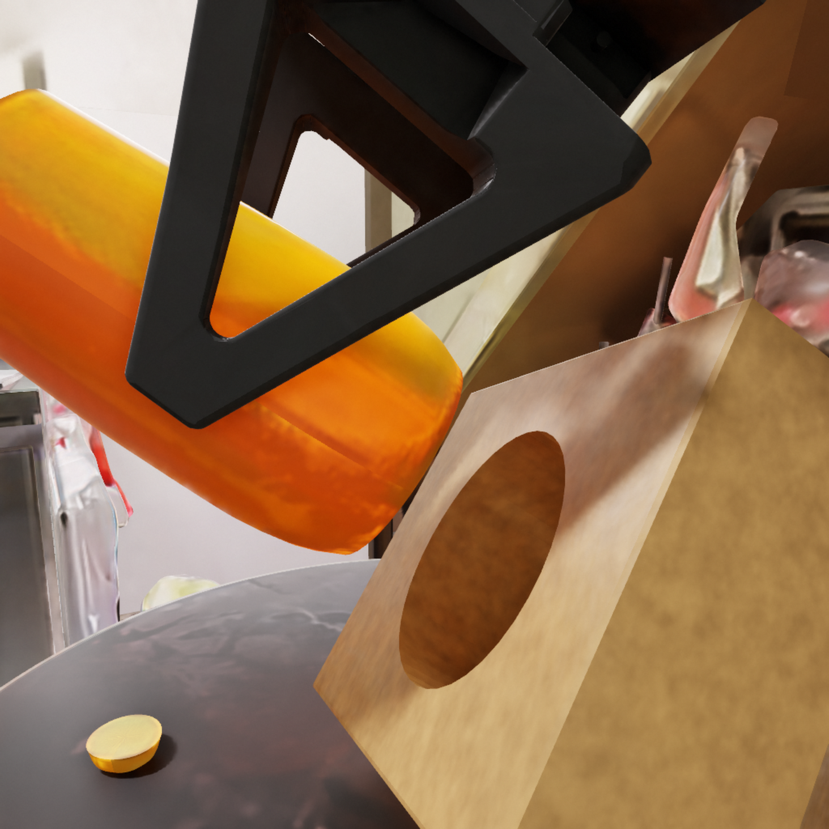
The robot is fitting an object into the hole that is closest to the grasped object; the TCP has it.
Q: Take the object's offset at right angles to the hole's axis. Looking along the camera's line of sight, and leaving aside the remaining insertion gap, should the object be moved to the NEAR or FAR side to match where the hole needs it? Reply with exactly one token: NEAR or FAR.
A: NEAR
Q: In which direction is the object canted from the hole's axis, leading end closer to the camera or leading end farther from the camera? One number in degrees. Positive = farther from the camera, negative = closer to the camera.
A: 0.5
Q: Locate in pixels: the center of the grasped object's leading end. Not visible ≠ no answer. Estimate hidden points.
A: (400, 456)
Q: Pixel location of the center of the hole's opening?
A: (478, 549)
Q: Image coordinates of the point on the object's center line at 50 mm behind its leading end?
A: (193, 323)
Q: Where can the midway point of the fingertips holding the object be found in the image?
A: (192, 377)
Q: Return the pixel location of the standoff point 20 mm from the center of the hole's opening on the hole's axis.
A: (401, 503)
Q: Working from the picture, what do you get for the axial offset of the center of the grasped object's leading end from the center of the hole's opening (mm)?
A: 25 mm
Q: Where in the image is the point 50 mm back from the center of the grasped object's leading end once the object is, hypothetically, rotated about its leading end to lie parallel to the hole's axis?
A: (191, 325)
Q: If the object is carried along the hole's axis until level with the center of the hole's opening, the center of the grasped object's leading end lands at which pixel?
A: (493, 514)
